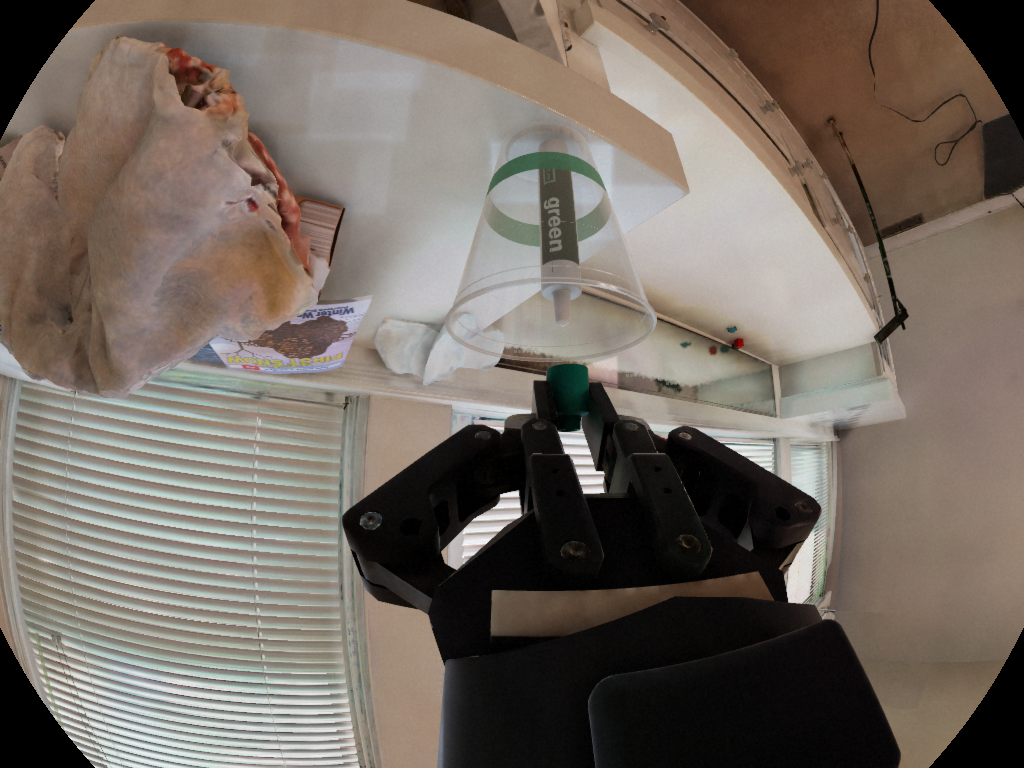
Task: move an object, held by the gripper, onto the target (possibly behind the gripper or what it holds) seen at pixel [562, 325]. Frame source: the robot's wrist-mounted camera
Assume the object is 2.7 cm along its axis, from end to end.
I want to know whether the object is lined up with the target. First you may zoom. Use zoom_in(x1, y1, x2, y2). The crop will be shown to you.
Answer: zoom_in(500, 300, 650, 450)
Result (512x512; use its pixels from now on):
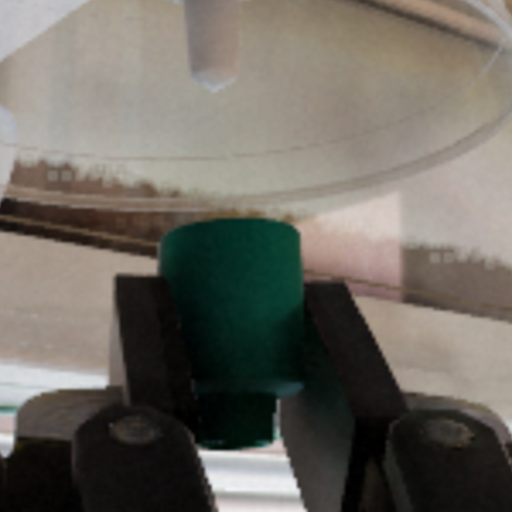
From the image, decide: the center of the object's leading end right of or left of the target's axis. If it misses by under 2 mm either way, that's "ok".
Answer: ok
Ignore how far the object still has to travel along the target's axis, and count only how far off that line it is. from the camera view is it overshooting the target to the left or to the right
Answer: to the right
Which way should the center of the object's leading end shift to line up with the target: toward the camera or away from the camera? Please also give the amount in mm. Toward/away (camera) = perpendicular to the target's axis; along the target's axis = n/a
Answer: toward, 10.3 mm
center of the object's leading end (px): [229, 234]
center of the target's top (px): [214, 87]
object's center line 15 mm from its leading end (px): [231, 349]
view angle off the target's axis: 68°
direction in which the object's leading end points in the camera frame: [0.02, -0.97, 0.25]
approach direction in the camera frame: [0.01, -0.97, 0.23]
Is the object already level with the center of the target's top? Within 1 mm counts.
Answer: no
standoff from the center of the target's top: 16.2 mm
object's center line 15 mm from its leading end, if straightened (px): [231, 349]
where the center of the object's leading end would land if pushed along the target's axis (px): [225, 116]
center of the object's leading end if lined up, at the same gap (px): [217, 211]
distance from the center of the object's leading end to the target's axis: 10.4 mm
